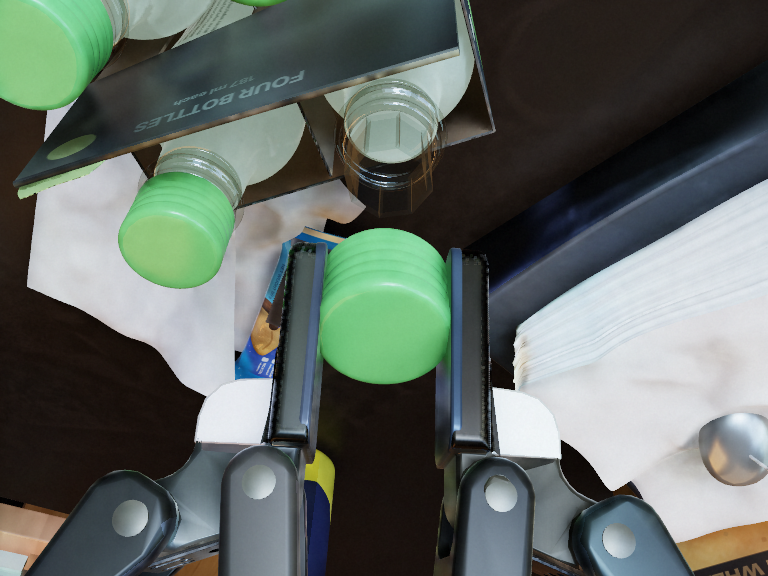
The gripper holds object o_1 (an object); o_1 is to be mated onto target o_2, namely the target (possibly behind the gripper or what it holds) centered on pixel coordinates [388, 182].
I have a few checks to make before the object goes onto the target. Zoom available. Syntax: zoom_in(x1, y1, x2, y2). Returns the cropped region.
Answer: zoom_in(190, 20, 570, 400)
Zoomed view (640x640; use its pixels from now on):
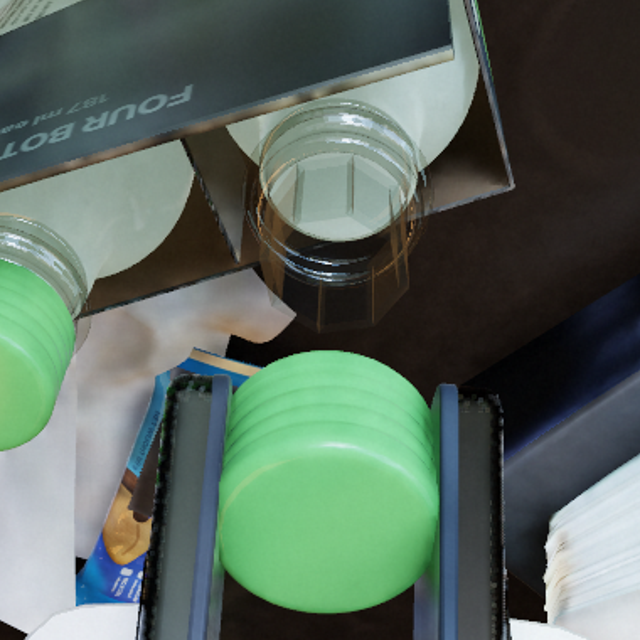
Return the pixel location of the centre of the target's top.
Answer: (334,273)
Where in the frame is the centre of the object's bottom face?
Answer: (327,436)
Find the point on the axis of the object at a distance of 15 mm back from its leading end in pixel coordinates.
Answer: (325,520)
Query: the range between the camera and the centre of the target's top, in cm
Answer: 15.6 cm
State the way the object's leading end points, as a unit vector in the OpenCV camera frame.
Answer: [0.01, -0.62, 0.78]
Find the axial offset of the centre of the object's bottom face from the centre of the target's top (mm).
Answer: 28.1 mm
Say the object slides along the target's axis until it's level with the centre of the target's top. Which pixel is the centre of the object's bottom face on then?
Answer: (333,301)
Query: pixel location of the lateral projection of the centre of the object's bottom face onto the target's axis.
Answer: (328,406)
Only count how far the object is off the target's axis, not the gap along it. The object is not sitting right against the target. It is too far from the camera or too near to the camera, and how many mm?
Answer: Too far from the camera, by 4.5 mm.
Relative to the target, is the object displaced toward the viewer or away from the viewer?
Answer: Away from the viewer
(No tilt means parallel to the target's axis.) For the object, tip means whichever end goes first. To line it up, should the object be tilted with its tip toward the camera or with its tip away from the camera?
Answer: Tilt it 3° with its tip toward the camera.
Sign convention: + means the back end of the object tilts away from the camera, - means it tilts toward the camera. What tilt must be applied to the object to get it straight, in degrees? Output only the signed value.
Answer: +3
